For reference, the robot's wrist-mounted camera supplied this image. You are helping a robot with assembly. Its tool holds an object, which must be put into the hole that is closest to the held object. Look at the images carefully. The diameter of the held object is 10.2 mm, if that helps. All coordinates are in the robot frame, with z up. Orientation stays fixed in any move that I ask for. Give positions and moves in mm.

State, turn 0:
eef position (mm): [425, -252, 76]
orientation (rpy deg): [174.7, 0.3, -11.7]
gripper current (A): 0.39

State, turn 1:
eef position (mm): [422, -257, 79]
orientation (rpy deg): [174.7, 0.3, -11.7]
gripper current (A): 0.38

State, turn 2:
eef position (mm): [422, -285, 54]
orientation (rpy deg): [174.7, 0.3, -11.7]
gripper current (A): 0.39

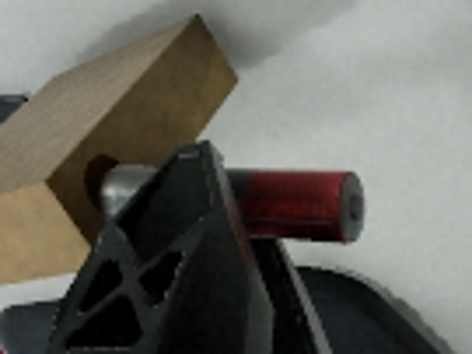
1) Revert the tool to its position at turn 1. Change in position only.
[0, 28, 25]

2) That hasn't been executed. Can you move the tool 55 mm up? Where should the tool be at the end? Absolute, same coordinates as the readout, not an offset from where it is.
[422, -285, 109]
